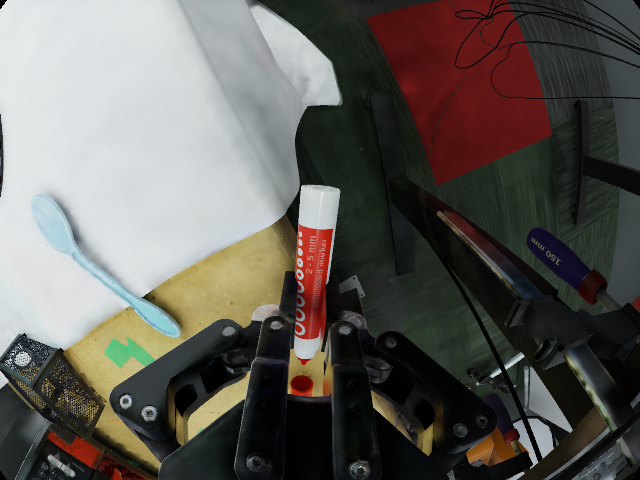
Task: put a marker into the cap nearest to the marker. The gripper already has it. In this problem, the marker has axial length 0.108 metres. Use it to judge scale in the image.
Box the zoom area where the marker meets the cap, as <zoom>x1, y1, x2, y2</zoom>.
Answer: <zoom>230, 300, 360, 430</zoom>
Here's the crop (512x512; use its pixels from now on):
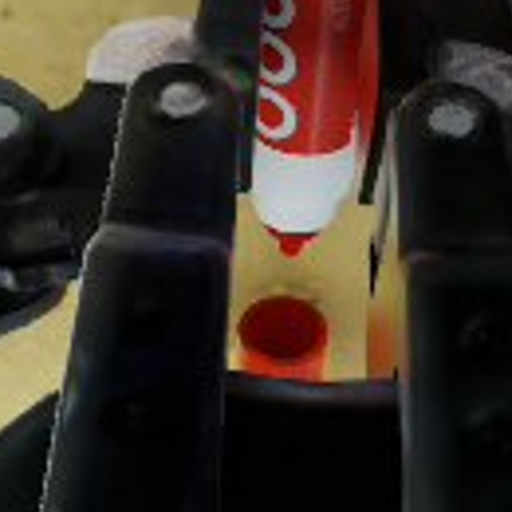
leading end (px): [290, 249]
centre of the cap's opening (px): [283, 329]
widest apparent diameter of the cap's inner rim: 75 px
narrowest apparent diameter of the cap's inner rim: 58 px
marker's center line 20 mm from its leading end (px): [299, 156]
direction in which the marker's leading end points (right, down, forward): [-0.10, 0.94, 0.32]
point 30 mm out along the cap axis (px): [290, 222]
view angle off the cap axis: 36°
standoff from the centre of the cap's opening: 27.7 mm
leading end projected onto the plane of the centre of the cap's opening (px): [283, 347]
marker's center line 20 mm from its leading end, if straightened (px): [296, 164]
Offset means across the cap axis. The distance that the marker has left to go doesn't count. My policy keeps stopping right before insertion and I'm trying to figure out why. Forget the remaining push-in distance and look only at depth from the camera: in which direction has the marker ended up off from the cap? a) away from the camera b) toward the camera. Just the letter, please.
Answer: b
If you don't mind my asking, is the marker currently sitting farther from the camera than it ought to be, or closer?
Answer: closer
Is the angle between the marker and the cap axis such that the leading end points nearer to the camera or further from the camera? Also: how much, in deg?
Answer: 5° nearer
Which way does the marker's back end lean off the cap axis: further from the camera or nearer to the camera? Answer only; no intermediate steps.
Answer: further
